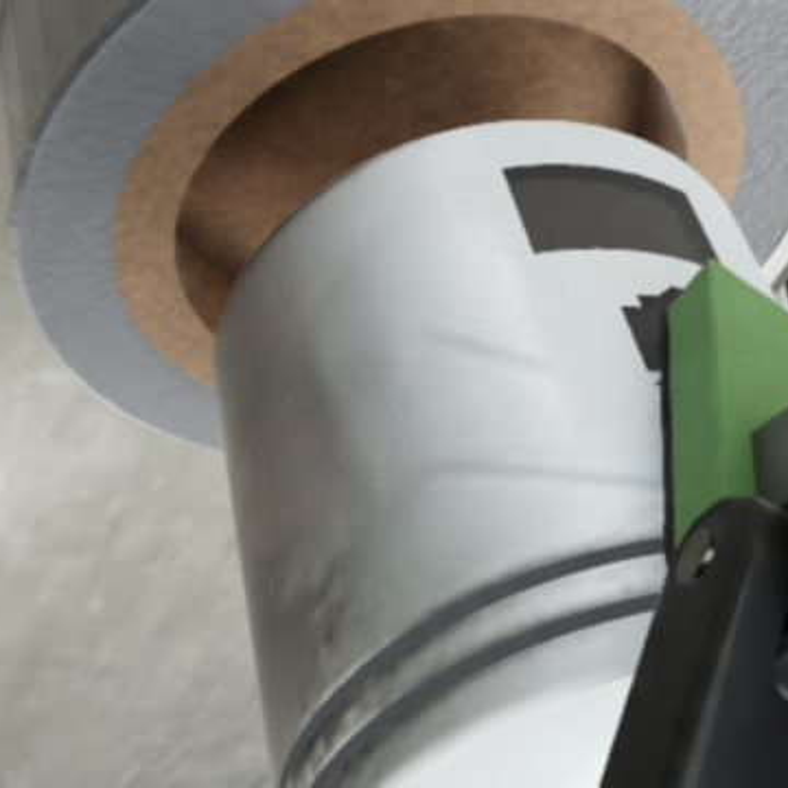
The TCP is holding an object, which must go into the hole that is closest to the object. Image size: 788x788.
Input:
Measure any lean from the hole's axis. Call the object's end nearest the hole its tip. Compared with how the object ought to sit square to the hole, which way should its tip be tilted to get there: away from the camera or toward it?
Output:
Toward it

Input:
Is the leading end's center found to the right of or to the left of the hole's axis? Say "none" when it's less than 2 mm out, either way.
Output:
none

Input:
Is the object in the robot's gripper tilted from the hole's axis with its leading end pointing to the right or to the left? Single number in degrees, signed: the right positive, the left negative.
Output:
0
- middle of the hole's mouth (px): [437, 223]
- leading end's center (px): [487, 347]
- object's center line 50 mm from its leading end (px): [591, 670]
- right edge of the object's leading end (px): [748, 263]
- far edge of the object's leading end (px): [539, 510]
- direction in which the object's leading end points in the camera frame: [-0.20, -0.70, 0.69]

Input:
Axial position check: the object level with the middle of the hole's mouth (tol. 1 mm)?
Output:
no
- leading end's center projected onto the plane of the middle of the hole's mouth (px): [446, 222]
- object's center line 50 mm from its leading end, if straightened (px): [602, 700]
